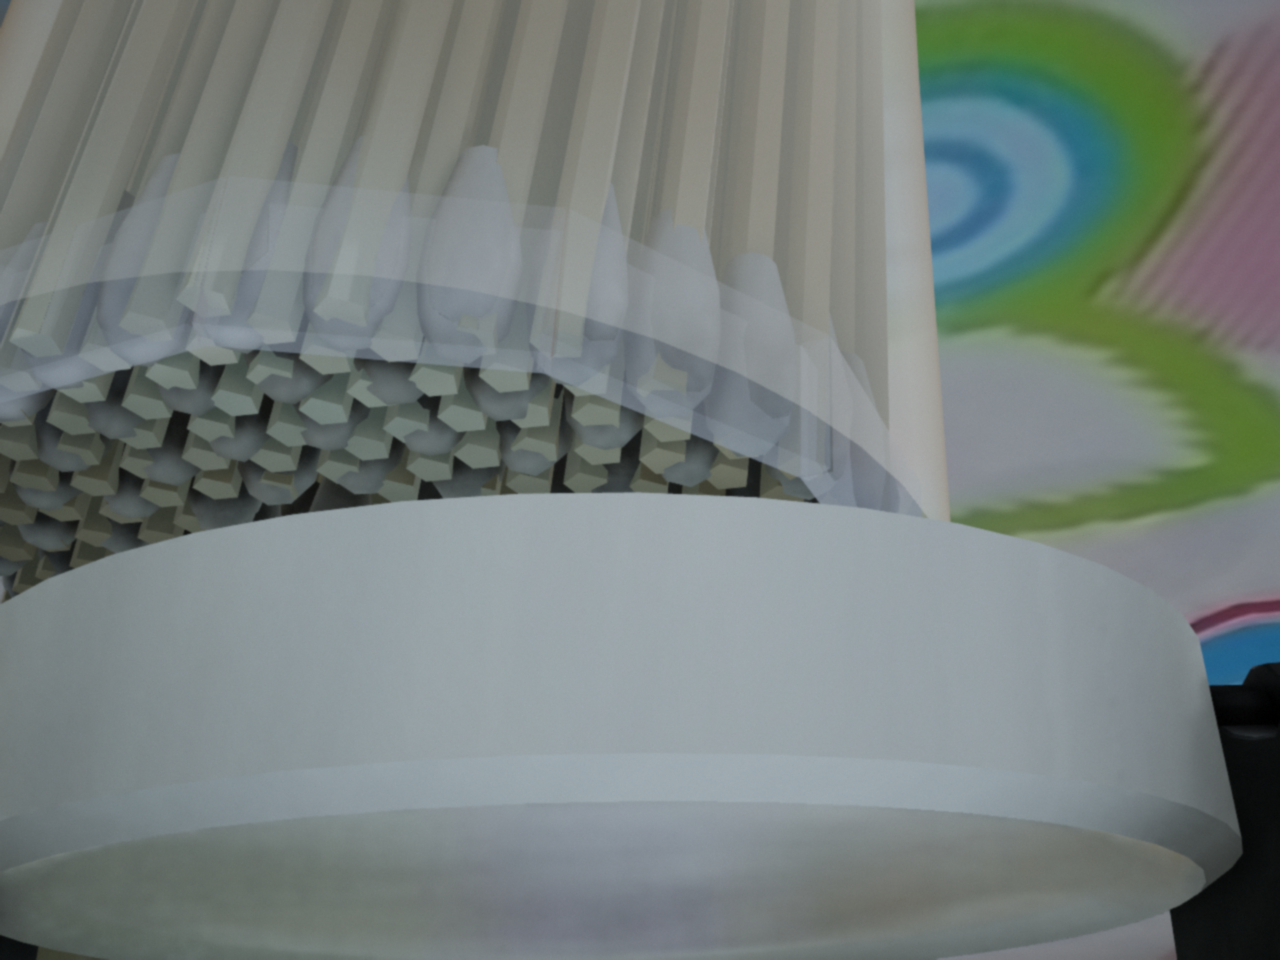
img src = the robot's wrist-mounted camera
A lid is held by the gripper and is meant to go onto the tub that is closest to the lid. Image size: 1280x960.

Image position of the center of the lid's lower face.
(591, 723)
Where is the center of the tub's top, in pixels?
(417, 618)
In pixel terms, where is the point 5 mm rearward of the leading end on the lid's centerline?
(592, 830)
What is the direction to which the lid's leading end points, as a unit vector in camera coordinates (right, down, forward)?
[-0.03, -0.91, 0.41]
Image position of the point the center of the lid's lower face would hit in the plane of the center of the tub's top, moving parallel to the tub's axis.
(599, 608)
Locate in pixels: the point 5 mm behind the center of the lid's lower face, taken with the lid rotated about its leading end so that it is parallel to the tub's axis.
(583, 828)
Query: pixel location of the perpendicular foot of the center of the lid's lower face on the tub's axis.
(401, 730)
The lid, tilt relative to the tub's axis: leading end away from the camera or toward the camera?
toward
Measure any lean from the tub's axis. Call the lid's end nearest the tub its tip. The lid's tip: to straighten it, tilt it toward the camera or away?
Away, by 5°.
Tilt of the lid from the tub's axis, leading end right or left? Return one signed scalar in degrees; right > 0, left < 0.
-6
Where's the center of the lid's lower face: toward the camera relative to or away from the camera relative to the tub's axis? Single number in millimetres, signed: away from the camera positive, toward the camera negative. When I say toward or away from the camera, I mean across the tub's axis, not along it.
-3.4
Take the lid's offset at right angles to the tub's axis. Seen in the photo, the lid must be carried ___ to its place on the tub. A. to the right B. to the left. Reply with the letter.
B
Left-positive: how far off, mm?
-9.0 mm
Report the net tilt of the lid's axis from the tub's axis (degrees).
7°
